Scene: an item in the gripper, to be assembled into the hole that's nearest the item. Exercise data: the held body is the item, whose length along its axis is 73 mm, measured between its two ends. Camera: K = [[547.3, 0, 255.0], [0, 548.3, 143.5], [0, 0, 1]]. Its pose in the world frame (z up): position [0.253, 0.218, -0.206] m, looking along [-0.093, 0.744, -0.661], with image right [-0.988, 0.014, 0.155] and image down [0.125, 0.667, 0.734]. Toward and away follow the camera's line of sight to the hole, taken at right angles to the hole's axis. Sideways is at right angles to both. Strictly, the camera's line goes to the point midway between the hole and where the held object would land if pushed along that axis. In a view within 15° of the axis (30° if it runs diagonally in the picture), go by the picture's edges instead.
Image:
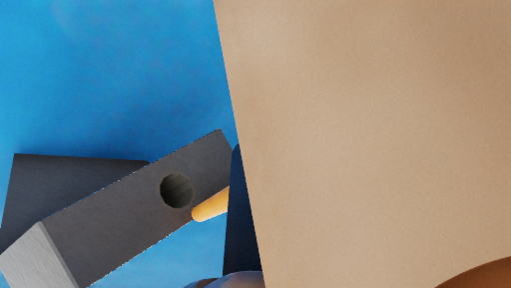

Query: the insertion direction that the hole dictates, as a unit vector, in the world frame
[0.51, 0.78, -0.36]

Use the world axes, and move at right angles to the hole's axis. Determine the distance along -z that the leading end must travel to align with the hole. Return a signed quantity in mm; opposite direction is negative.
+4.7

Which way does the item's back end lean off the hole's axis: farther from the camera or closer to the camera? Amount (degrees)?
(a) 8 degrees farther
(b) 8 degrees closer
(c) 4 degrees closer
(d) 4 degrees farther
d

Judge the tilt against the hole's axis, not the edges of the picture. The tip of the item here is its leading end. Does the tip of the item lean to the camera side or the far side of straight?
It leans to the camera side, by 4°.

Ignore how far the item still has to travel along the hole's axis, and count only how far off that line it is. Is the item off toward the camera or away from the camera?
away from the camera

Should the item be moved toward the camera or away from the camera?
toward the camera

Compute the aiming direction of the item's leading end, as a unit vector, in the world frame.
[0.55, 0.77, -0.32]
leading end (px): [197, 214]
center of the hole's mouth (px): [176, 190]
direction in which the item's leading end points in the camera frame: [-0.58, 0.35, 0.73]
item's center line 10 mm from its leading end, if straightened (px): [217, 205]
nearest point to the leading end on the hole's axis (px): [177, 190]
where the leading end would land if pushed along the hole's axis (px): [195, 215]
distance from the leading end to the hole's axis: 7.7 mm
